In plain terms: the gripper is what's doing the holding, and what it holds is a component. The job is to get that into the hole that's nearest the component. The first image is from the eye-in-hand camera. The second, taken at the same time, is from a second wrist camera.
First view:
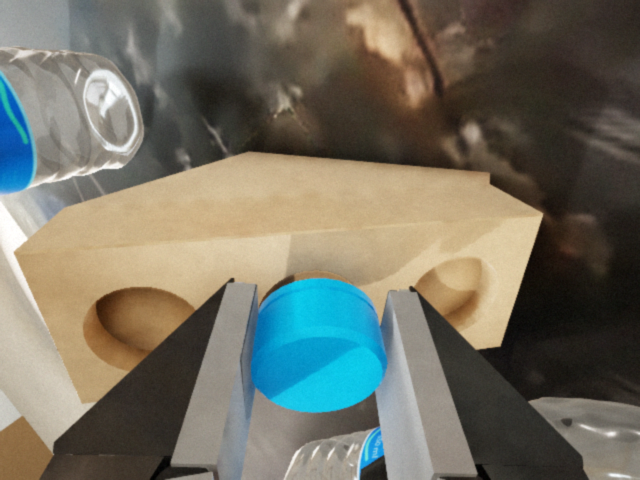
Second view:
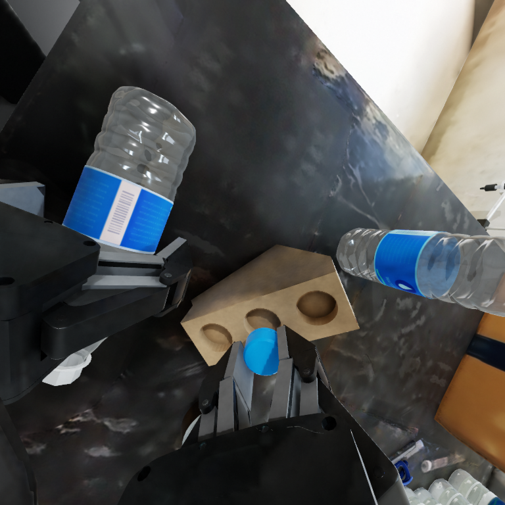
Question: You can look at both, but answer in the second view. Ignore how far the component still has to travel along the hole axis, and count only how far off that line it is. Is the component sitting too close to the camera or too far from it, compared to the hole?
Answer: Too far
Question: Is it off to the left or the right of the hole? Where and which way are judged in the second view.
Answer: right
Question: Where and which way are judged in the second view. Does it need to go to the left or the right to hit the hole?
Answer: left
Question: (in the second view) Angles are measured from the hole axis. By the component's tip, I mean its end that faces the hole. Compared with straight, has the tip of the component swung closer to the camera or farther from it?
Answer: farther
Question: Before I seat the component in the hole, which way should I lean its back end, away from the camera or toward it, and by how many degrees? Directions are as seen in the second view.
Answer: Away from the camera, by 10 degrees.
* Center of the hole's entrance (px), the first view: x=310, y=314
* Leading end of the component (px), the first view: x=316, y=322
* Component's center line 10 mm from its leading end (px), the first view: x=318, y=356
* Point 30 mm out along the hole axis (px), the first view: x=331, y=401
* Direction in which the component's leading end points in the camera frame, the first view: [-0.05, -0.58, 0.82]
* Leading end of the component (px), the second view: x=265, y=345
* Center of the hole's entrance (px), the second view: x=262, y=324
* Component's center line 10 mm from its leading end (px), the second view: x=264, y=353
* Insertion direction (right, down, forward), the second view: [0.18, -0.36, 0.92]
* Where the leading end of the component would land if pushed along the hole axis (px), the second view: x=267, y=332
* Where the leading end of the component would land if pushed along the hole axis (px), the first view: x=308, y=289
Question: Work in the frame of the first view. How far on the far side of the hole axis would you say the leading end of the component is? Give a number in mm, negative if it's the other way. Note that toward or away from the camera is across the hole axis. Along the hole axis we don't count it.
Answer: -8.9
